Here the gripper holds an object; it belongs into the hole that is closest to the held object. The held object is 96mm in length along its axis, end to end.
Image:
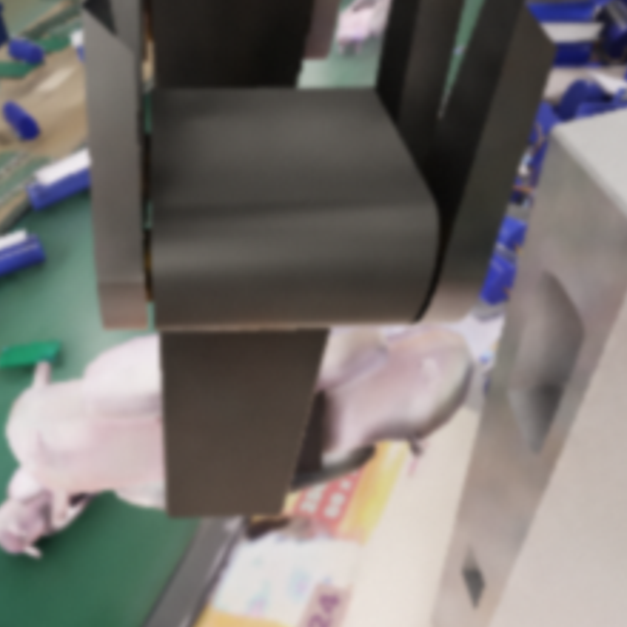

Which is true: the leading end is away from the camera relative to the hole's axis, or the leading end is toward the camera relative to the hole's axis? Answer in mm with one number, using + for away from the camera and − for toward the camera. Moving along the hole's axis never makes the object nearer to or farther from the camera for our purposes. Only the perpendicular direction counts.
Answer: +1.5
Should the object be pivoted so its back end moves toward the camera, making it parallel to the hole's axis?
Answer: no
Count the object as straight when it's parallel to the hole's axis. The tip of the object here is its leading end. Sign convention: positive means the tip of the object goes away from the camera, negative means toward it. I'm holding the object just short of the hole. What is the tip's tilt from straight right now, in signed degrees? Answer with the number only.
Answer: 2
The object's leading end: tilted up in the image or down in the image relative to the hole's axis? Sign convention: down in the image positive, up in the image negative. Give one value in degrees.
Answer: +1
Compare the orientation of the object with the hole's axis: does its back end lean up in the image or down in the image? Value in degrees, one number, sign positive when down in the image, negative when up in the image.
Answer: -1
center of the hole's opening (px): (540, 367)
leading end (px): (468, 378)
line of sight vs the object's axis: 71°
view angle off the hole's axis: 68°
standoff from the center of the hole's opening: 12.9 mm
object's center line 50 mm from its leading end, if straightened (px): (224, 422)
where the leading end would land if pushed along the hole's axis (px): (536, 366)
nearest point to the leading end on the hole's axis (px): (471, 379)
